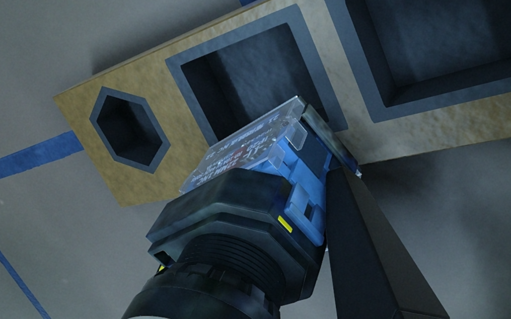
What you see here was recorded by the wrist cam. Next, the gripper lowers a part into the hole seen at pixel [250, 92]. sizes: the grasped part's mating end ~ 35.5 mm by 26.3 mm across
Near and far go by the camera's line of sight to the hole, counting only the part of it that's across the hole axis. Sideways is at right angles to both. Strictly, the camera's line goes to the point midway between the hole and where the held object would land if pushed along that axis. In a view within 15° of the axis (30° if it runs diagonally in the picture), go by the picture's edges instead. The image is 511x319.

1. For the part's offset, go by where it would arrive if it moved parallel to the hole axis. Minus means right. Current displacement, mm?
-18 mm
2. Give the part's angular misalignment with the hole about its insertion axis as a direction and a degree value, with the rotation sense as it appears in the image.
anticlockwise 12 deg
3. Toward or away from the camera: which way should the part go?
Toward the camera
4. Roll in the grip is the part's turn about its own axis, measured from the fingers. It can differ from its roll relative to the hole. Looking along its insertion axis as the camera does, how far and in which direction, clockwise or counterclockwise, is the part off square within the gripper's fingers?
It's 7° counterclockwise off square in the fingers.
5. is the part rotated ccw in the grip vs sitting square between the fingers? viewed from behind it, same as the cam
yes
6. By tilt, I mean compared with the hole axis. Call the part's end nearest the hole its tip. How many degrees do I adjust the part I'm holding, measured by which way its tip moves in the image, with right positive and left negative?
10°
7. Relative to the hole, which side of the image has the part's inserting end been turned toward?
Left
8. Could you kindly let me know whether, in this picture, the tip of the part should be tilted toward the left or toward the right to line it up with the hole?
The tip should be tilted toward the right.
